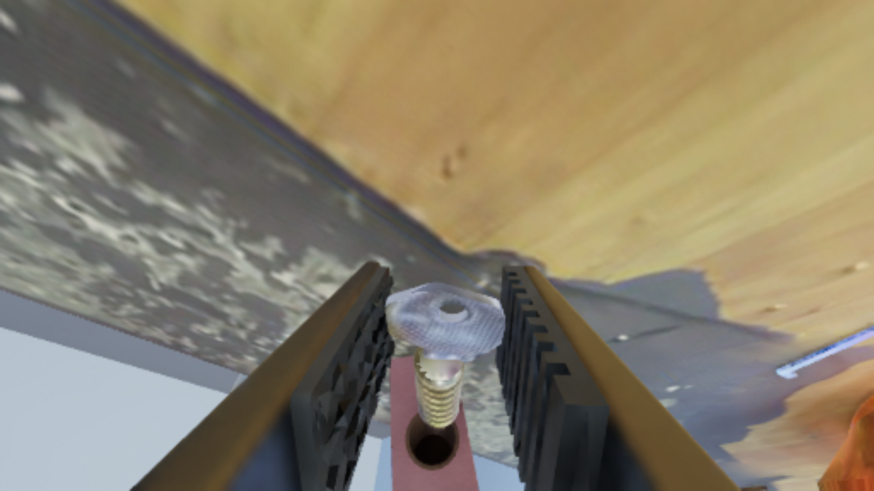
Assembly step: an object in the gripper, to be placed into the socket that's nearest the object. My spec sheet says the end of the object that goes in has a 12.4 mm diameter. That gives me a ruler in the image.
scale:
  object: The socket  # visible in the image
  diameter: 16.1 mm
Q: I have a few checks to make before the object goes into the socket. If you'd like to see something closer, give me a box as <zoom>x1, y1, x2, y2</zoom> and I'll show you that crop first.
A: <zoom>370, 281, 580, 491</zoom>
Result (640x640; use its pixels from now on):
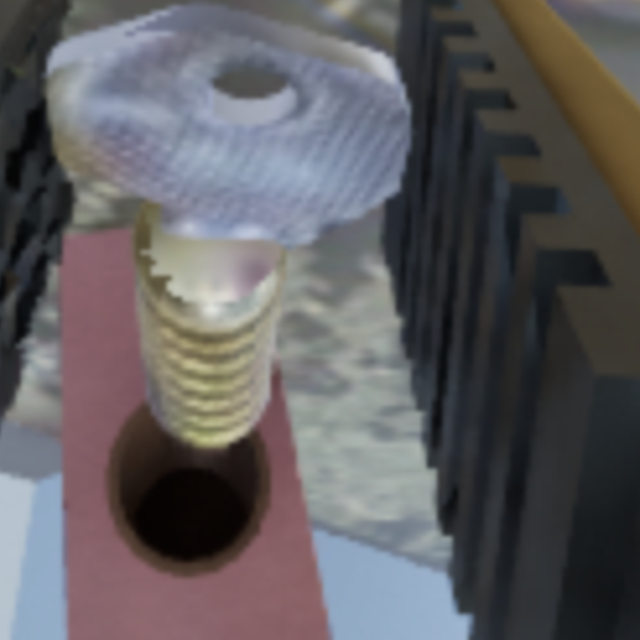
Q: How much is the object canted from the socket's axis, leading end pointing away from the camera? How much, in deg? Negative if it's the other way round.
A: 0
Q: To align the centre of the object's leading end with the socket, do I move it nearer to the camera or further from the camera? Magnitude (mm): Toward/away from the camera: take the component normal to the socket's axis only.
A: 1 mm nearer
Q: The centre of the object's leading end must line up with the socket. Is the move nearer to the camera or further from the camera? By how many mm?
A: 1 mm nearer
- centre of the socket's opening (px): (188,475)
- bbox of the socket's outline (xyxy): [117, 397, 259, 562]
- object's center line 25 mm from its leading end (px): (208,256)
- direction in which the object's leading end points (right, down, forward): [0.00, 0.75, 0.66]
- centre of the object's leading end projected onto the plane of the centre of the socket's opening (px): (207,460)
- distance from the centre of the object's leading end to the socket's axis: 3 mm
